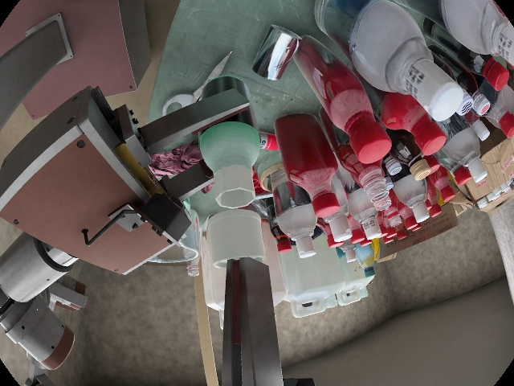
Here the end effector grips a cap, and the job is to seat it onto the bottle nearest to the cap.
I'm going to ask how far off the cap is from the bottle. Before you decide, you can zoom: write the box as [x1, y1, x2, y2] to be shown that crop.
[180, 160, 290, 270]
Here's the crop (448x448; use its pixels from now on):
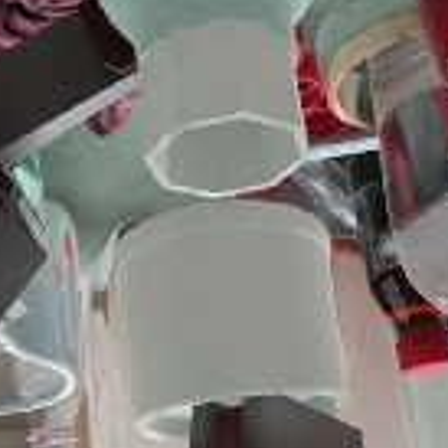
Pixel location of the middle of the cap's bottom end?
(219, 243)
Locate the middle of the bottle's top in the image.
(228, 158)
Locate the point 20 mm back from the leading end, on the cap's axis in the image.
(236, 376)
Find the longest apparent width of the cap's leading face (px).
216 px
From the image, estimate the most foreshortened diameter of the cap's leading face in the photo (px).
87 px
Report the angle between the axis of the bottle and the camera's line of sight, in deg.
61°
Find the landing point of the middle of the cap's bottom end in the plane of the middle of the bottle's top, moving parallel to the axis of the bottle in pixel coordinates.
(210, 160)
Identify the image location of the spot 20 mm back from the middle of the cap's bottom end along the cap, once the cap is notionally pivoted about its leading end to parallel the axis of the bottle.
(236, 376)
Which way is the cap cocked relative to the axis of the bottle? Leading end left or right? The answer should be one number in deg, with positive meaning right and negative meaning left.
0
